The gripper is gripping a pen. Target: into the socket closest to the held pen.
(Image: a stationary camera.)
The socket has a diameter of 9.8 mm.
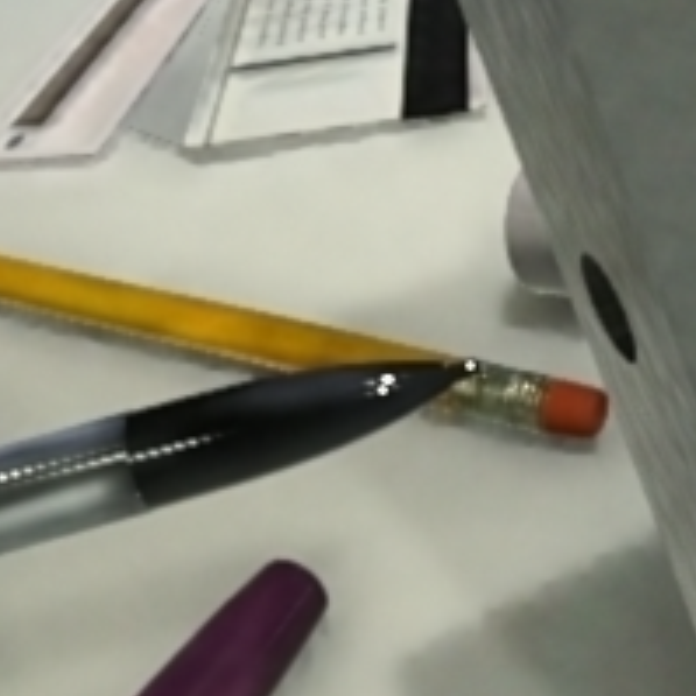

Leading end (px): (480, 366)
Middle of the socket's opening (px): (608, 308)
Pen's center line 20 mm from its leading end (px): (243, 432)
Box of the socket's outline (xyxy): [580, 252, 636, 363]
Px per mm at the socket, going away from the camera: 2.8
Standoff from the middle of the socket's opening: 11 mm
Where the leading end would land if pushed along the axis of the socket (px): (593, 314)
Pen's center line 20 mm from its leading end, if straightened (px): (251, 470)
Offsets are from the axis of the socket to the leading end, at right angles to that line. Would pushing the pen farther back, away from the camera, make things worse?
Yes
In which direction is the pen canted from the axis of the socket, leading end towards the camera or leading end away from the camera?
Towards
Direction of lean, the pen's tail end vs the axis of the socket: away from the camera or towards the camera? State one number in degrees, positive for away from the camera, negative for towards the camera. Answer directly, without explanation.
11
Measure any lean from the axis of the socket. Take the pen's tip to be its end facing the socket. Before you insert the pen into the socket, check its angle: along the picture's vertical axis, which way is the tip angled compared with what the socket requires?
Down
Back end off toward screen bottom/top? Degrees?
Toward screen top, 9°
